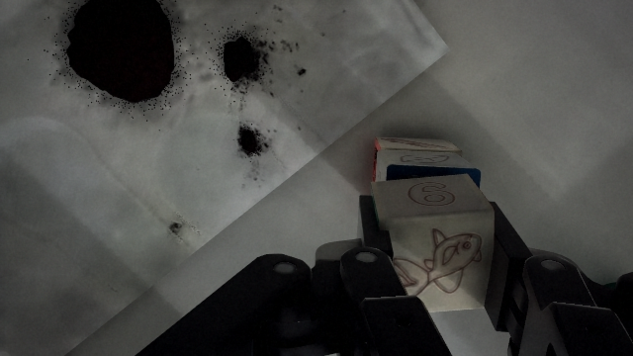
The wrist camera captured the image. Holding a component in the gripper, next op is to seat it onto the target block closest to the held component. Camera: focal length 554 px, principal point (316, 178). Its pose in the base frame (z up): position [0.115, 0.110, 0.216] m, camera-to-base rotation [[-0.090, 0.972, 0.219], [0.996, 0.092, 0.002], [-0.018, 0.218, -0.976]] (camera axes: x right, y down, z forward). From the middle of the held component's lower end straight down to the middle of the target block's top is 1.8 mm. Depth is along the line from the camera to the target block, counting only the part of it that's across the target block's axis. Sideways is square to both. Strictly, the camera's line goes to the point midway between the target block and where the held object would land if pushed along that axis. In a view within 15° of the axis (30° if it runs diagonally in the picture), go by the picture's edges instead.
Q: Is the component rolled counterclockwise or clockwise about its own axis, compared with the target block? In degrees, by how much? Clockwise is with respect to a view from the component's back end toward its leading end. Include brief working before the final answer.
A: Across its leading end, its midline runs from (372, 224) to (467, 216)
Matched to the target block, that would run from (372, 218) to (467, 222)
So it's rolled about 8° counterclockwise
Answer: counterclockwise, 8°

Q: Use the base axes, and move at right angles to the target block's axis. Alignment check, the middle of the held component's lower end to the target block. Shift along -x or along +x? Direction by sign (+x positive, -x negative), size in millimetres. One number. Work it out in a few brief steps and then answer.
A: Move right ≈ 4.4 mm, along [-0.61, 0.80, 0.00]
Move farther from the camera ≈ -0.3 mm, along [0.80, 0.61, 0.00]
x: 4.4 × -0.61 + -0.3 × 0.8 = -2.9 mm
Answer: -2.9

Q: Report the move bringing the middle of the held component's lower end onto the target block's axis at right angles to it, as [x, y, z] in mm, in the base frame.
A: [-2.9, 3.3, 0.0]

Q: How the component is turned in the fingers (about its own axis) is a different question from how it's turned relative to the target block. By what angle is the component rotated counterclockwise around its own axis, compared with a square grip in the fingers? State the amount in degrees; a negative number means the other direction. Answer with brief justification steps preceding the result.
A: Across its leading end, its midline runs from (372, 224) to (467, 216)
Square in the fingers, that would run from (372, 218) to (467, 222)
So it's rolled about 8° counterclockwise
Answer: 8

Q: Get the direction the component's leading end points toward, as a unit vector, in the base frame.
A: [-0.11, -0.01, -0.99]

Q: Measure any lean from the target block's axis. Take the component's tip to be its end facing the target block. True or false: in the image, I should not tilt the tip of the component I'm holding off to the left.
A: False

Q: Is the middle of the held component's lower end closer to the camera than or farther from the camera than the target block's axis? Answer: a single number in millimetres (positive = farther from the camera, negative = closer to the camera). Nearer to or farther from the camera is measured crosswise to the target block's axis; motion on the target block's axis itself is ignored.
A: 0.3

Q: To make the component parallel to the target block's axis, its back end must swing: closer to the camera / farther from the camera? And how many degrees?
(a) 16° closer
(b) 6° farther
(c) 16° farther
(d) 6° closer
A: d

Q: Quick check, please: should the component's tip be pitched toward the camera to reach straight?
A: No

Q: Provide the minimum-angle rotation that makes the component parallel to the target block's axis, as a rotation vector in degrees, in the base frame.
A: [1, -6, 0]

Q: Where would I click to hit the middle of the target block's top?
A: (430, 211)

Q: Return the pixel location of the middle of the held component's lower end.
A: (420, 220)

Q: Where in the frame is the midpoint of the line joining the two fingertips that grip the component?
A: (422, 228)

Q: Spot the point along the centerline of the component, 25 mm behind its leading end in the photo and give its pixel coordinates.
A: (434, 257)

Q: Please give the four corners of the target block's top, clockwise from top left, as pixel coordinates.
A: (387, 164), (482, 168), (472, 257), (380, 252)

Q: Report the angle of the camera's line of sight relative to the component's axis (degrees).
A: 25°

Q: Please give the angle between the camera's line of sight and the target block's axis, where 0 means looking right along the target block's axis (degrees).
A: 19°

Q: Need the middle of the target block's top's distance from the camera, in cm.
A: 18.1 cm

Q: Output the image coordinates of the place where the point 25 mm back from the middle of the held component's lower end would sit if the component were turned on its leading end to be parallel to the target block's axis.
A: (434, 247)

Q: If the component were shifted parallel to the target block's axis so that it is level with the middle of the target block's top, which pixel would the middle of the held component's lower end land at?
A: (419, 219)

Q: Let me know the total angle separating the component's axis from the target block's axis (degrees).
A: 7°
